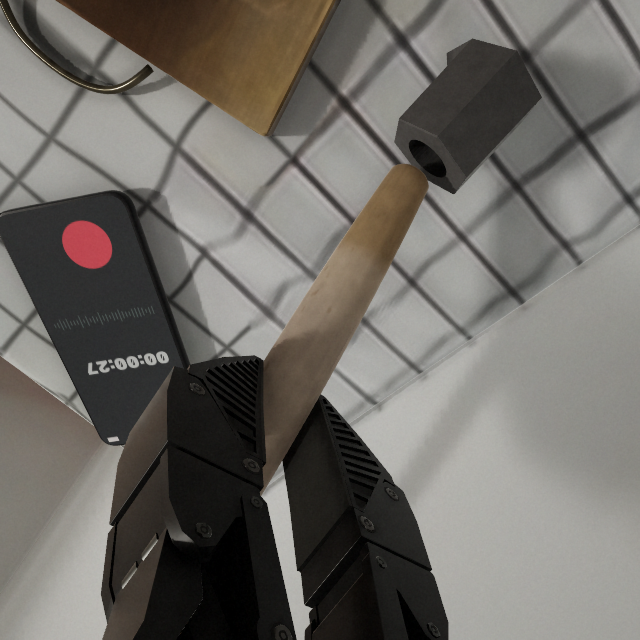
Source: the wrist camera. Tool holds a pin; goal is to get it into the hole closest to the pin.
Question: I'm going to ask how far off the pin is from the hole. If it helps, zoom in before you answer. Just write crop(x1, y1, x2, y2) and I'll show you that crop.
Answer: crop(260, 100, 480, 320)
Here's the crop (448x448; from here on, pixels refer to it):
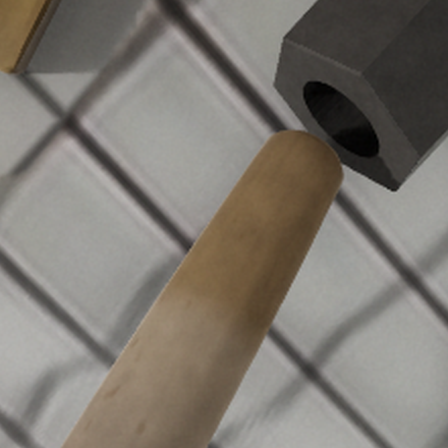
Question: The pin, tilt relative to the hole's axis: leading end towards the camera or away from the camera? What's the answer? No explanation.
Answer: Away
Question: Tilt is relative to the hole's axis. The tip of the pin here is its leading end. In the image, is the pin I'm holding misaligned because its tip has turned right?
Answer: No
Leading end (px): [310, 150]
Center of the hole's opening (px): [340, 120]
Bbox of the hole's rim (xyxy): [302, 81, 379, 157]
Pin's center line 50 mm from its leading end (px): [192, 349]
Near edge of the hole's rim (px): [355, 104]
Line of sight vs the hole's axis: 69 degrees
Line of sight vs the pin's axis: 60 degrees
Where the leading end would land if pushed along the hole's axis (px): [339, 119]
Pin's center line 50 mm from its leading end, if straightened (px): [147, 326]
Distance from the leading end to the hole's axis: 0.2 mm
